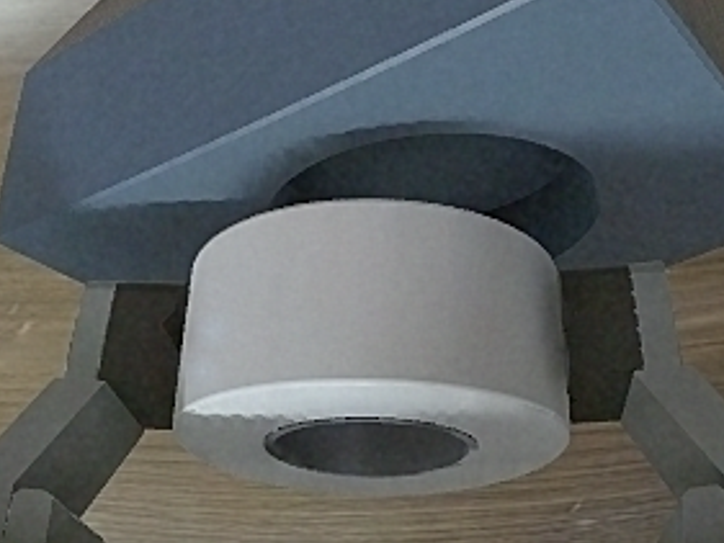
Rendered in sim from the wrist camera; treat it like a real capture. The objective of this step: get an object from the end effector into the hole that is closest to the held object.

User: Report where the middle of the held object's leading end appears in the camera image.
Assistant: (375, 289)
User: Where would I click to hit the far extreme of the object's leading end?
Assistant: (383, 356)
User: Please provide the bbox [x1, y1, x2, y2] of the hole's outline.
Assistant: [265, 132, 601, 292]
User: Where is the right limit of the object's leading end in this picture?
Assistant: (557, 284)
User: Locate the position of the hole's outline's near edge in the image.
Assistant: (433, 133)
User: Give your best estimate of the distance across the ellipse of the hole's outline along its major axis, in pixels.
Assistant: 337
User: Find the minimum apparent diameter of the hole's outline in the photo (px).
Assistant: 156
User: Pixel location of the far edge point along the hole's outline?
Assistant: (434, 291)
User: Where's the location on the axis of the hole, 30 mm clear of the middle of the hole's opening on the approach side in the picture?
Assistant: (447, 400)
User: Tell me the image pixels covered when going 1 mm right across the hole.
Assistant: 6.2
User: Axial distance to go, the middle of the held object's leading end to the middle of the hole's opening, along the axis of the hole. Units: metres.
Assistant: 0.015 m
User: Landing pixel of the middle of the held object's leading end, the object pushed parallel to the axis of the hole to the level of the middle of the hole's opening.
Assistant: (371, 203)
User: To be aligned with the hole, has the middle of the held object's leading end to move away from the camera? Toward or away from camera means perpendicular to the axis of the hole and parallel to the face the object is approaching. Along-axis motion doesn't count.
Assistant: Yes
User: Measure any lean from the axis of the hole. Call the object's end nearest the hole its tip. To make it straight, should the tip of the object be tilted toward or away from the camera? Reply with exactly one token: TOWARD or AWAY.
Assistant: TOWARD
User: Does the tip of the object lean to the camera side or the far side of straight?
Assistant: It leans to the far side, by 2°.
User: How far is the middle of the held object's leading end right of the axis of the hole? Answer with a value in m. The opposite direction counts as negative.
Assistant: -0.010
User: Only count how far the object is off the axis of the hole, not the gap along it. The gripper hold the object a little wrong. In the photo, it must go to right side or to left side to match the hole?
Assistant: Right side
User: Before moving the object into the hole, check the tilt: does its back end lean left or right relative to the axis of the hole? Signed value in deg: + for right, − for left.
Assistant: -3
